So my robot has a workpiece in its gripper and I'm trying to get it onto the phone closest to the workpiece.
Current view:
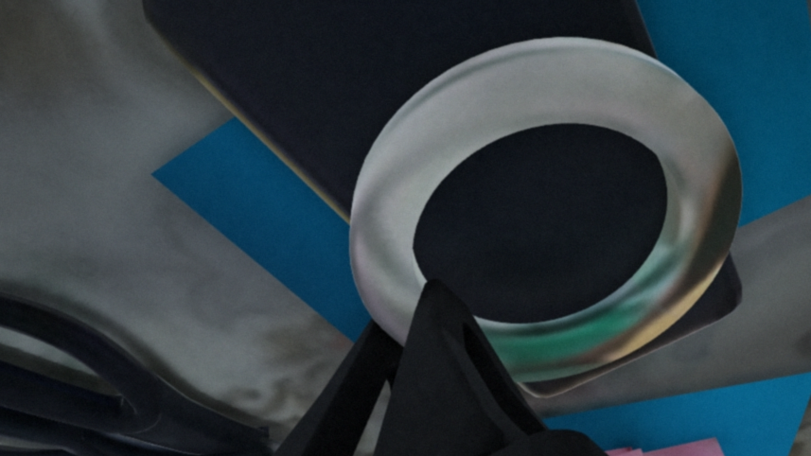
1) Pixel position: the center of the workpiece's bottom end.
(540, 229)
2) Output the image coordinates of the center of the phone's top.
(526, 196)
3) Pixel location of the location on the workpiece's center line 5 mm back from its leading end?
(544, 240)
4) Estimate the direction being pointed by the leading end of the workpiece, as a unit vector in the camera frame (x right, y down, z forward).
[-0.12, -0.62, 0.78]
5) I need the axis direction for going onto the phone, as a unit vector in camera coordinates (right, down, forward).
[-0.10, -0.68, 0.73]
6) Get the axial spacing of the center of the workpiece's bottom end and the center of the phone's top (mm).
6.1 mm
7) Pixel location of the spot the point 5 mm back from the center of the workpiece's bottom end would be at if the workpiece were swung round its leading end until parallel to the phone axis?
(544, 242)
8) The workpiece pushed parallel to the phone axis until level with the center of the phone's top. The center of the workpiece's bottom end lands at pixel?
(536, 214)
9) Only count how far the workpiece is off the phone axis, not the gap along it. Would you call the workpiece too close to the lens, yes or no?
No
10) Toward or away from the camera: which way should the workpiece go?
Toward the camera
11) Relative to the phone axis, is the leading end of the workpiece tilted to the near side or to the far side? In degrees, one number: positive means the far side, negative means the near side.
4
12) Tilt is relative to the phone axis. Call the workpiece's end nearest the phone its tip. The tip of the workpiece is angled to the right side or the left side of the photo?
It is angled to the left side.
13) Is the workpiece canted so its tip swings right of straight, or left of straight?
Left
